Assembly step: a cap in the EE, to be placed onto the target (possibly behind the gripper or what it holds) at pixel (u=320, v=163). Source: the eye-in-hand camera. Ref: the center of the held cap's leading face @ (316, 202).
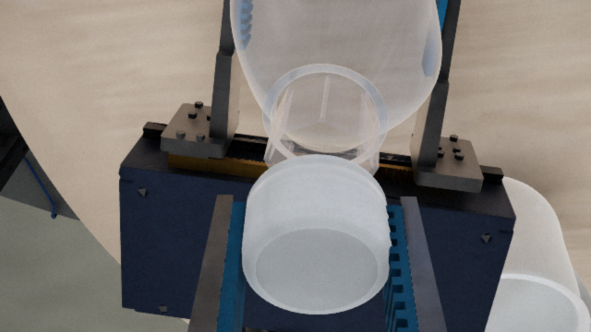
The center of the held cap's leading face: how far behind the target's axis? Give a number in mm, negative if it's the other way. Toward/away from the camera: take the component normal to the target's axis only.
5.9
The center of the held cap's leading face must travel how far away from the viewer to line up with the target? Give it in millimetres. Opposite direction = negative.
-5.9
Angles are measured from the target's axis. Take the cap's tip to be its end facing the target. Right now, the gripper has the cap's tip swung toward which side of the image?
Left
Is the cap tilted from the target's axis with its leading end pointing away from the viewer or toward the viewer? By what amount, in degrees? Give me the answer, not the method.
away, 2 deg
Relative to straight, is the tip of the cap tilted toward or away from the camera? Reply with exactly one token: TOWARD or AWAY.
AWAY
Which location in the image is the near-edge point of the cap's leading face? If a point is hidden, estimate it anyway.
(323, 150)
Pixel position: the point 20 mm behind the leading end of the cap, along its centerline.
(316, 265)
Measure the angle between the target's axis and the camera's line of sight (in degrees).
40 deg
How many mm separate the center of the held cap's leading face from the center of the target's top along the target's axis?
7.4 mm
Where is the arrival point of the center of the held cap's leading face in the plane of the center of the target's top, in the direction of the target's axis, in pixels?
(319, 182)
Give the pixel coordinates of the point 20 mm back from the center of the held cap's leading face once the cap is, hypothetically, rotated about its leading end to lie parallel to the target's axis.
(307, 266)
